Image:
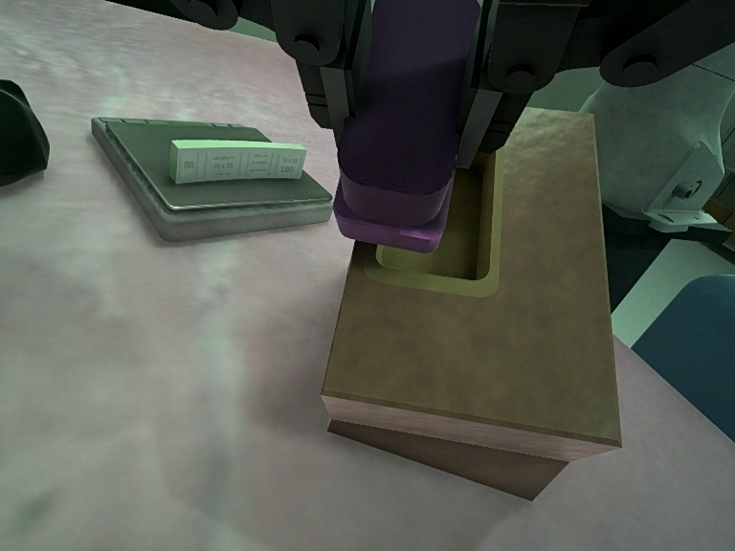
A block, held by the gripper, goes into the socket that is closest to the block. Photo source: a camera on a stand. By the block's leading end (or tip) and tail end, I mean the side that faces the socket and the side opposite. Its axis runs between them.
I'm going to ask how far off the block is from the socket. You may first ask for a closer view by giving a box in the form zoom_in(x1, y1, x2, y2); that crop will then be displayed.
zoom_in(190, 0, 560, 370)
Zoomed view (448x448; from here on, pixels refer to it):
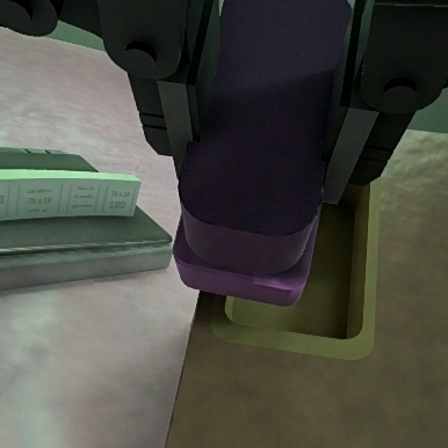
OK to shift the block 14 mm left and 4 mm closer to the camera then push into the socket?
No. That move goes the wrong way. Swing the block's tail end 2° left and 14° farther from the camera, pivoting on its leading end. Twist it 2° counterclockwise, as seen from its tail end. Shift the block 14 mm right and 4 mm closer to the camera. Then push it straight in.
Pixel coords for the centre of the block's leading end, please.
[259, 192]
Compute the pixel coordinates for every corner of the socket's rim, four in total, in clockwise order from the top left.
[256, 141], [372, 154], [361, 342], [221, 322]
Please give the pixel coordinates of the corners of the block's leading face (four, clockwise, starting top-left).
[226, 86], [335, 105], [297, 311], [177, 287]
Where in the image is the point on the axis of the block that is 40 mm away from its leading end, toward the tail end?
[272, 96]
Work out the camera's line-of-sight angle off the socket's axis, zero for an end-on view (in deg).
39°
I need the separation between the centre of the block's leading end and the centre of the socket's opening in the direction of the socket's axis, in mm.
9 mm
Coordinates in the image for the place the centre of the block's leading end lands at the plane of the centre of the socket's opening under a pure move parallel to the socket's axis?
[257, 214]
